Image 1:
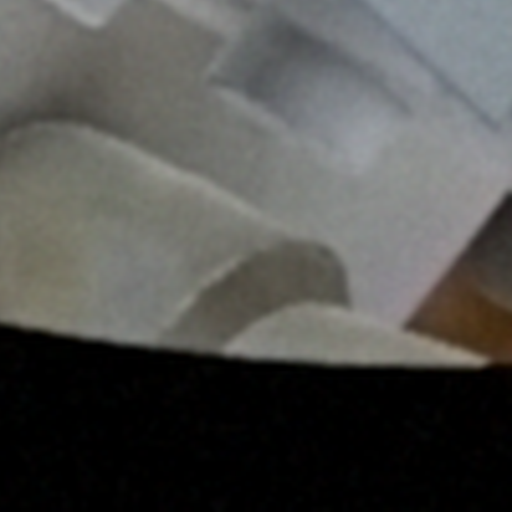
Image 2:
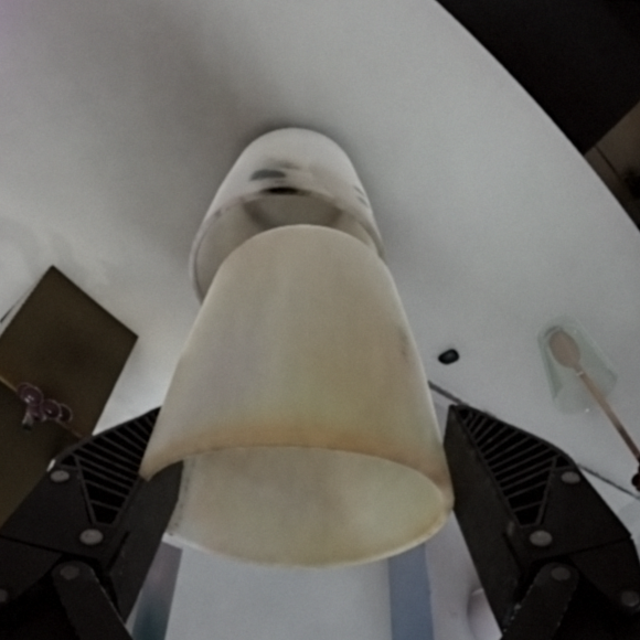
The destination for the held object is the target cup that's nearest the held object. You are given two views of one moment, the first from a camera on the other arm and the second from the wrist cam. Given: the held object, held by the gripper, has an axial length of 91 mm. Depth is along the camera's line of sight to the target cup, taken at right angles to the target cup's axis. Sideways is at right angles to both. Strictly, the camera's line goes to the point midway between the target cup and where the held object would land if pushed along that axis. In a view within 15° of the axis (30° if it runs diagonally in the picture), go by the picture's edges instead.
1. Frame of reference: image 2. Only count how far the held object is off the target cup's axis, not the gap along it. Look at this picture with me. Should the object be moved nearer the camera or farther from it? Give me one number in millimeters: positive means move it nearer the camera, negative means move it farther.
-4.0 mm

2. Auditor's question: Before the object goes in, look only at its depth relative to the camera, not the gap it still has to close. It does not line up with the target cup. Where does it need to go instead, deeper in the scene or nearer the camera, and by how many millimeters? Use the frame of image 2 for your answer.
Deeper in the scene, 4.0 mm

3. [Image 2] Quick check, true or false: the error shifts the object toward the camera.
True

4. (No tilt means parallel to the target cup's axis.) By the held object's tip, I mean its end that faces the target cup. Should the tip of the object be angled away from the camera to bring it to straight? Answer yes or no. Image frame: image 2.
yes

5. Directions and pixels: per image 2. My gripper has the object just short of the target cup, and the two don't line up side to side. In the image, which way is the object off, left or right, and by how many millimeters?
Right, 6.7 mm

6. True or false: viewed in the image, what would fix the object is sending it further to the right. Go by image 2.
False

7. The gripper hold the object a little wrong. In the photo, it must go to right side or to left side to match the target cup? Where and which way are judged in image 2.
Left side
